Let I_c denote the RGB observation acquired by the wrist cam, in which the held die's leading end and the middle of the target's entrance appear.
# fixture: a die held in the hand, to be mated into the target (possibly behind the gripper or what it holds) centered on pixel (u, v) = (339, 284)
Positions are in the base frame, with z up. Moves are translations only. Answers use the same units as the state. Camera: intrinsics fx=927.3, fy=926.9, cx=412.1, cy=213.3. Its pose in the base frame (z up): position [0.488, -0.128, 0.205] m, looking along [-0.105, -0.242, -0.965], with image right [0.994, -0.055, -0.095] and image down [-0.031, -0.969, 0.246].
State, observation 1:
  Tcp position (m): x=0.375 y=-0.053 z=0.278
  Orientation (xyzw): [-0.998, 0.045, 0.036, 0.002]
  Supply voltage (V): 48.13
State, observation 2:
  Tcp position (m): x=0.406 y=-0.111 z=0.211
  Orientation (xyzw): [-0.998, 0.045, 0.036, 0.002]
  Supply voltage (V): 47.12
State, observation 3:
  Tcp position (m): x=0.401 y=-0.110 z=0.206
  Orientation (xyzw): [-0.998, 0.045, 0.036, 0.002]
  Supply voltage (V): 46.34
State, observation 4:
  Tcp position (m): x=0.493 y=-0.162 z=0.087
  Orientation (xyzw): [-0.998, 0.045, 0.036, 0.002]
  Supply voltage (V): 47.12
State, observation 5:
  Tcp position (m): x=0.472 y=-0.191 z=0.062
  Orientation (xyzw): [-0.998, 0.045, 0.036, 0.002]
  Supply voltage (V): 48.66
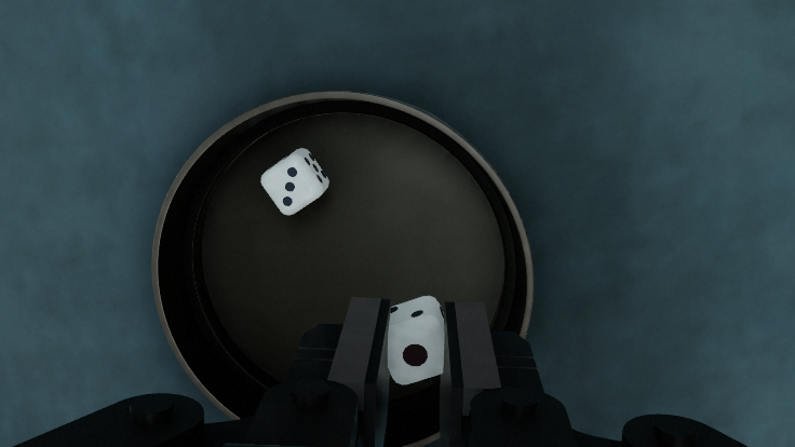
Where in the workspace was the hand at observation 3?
x=0.401 y=-0.110 z=0.206
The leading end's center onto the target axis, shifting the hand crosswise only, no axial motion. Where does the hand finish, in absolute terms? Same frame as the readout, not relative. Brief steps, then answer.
Now at x=0.472 y=-0.191 z=0.062
Move by x=-0.020 y=-0.004 z=0.000
x: 0.472 - 0.020 = 0.452
y: -0.191 - 0.004 = -0.195
z: 0.062 + 0.000 = 0.062
Final answer: x=0.452 y=-0.195 z=0.062
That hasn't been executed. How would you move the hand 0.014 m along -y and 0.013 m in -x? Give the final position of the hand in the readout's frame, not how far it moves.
x=0.459 y=-0.205 z=0.062
